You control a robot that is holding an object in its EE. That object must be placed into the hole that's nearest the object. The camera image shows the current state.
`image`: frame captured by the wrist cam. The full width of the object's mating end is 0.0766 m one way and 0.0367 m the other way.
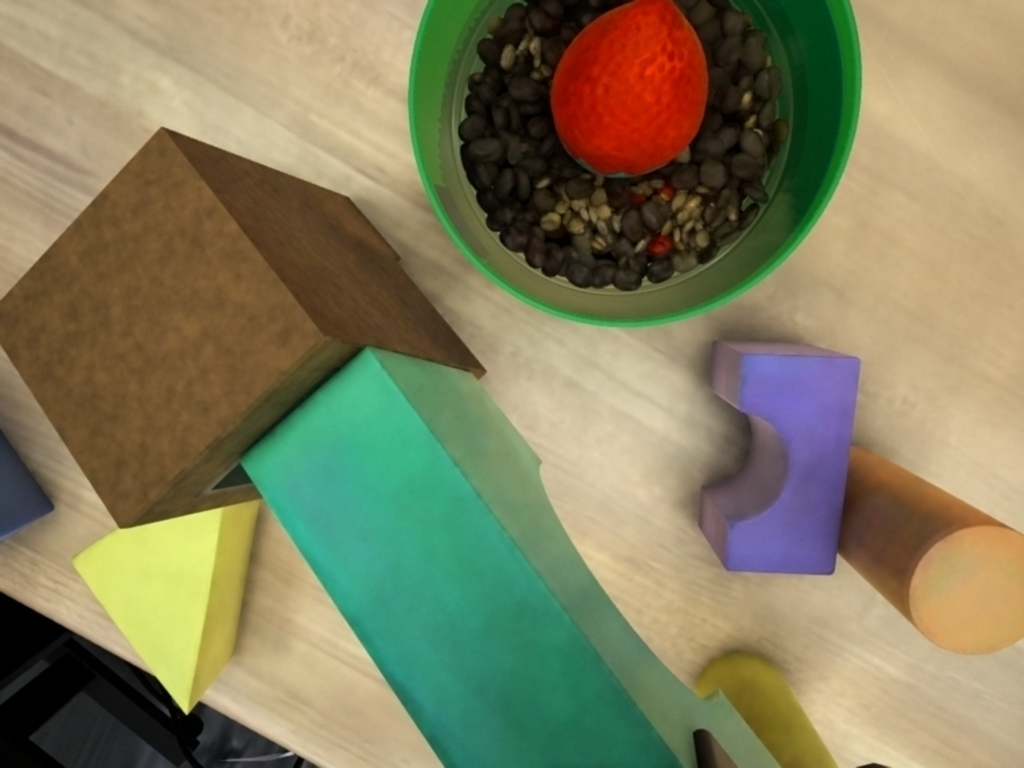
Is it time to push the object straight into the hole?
No. Move the object 7.4 mm left and 7.5 mm away from the camera. Then slide it straight in.
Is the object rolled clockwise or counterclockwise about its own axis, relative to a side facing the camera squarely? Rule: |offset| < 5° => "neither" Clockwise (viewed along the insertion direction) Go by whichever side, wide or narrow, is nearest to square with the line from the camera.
counterclockwise
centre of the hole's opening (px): (359, 427)
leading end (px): (378, 405)
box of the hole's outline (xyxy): [209, 372, 457, 490]
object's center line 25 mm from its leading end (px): (435, 482)
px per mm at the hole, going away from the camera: 1.0
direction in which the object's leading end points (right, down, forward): [-0.62, -0.77, 0.18]
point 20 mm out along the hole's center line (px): (403, 485)
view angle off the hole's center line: 74.3°
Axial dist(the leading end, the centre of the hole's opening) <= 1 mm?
yes
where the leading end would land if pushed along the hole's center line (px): (377, 404)
